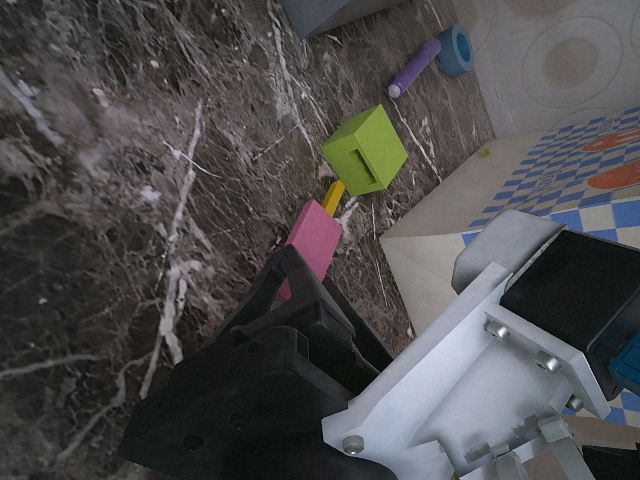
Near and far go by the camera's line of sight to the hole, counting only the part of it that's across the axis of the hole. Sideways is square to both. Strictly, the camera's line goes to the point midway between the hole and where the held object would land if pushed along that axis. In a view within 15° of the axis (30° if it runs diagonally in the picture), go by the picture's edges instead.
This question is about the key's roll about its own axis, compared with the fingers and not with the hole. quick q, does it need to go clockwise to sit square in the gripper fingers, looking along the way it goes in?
yes
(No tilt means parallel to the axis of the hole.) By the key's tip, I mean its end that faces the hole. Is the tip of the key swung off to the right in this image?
No.
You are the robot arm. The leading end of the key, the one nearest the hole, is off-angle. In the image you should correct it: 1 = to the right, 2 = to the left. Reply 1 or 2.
1
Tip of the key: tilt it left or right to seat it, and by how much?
Right by 11°
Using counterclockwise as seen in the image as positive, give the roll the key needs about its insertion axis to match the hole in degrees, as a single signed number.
-6
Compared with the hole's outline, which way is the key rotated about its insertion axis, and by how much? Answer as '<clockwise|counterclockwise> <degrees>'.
counterclockwise 6
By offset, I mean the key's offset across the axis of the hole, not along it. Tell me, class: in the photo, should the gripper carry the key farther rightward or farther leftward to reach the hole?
It should carry it farther rightward.
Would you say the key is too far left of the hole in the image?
Yes
